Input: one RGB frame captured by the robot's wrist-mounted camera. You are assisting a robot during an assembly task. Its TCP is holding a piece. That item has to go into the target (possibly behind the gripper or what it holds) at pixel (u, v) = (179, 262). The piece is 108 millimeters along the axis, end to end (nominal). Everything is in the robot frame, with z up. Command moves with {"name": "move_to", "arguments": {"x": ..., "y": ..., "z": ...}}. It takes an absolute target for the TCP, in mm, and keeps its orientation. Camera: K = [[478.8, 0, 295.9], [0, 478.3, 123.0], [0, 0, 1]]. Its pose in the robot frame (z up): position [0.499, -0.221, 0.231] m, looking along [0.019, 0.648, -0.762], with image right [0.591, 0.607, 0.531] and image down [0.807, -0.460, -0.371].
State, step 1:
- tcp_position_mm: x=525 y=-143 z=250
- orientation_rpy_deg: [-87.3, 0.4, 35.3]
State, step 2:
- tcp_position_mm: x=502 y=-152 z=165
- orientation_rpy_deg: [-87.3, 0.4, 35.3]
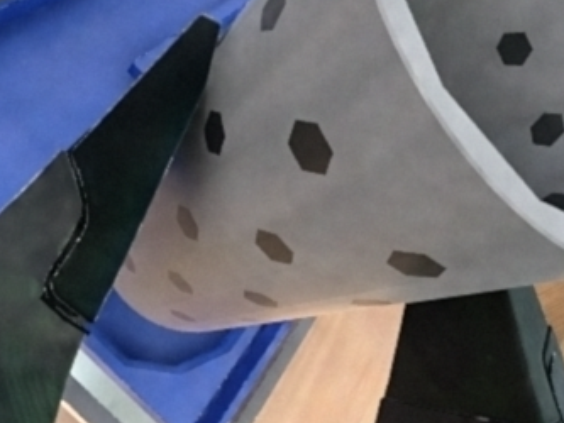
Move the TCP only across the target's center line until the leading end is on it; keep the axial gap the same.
{"name": "move_to", "arguments": {"x": 510, "y": -153, "z": 165}}

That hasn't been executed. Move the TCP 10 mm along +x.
{"name": "move_to", "arguments": {"x": 512, "y": -152, "z": 165}}

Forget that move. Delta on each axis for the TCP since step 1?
x=-23 y=-9 z=-85
